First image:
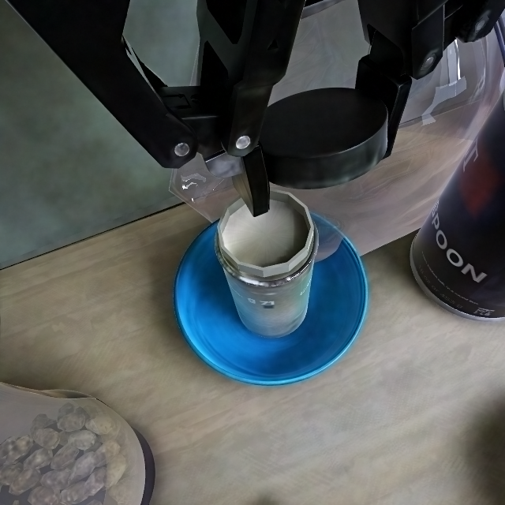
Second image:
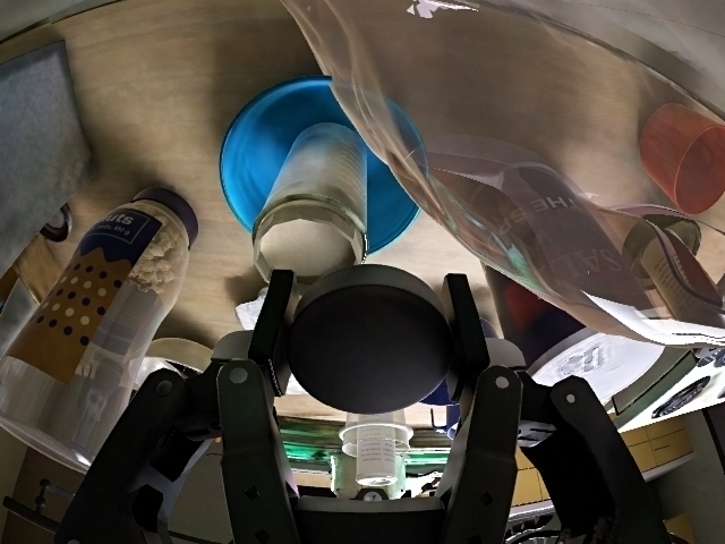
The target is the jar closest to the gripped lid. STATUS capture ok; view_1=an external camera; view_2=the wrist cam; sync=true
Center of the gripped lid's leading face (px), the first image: (318, 148)
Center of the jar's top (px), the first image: (264, 226)
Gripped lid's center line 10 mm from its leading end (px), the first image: (315, 124)
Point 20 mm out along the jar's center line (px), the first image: (262, 200)
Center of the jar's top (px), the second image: (305, 261)
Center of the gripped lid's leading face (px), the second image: (369, 335)
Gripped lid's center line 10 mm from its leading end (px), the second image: (369, 354)
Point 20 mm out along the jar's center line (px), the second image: (298, 299)
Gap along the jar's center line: 35.5 mm
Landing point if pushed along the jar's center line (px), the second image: (369, 261)
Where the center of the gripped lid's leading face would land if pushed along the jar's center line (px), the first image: (312, 203)
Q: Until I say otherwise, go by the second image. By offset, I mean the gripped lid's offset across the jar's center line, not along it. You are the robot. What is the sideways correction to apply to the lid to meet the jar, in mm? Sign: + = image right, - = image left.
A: -25.0 mm
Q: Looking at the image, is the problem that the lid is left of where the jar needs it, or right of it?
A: It's right of it.
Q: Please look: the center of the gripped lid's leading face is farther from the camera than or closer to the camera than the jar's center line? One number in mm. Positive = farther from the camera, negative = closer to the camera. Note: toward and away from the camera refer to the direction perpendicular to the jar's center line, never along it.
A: -3.4
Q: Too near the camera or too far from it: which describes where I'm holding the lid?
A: Too near the camera.
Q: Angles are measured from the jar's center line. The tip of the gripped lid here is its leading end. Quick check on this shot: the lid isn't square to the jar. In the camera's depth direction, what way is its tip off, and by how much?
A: Away from the camera, 18°
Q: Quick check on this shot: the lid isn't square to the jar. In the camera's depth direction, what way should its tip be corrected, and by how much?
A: Toward the camera, 18°
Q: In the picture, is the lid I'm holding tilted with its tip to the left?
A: No
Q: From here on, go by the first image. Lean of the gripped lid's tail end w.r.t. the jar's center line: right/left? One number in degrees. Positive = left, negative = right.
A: 9
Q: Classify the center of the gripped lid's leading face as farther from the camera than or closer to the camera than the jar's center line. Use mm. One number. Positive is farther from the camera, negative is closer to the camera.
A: 12.9
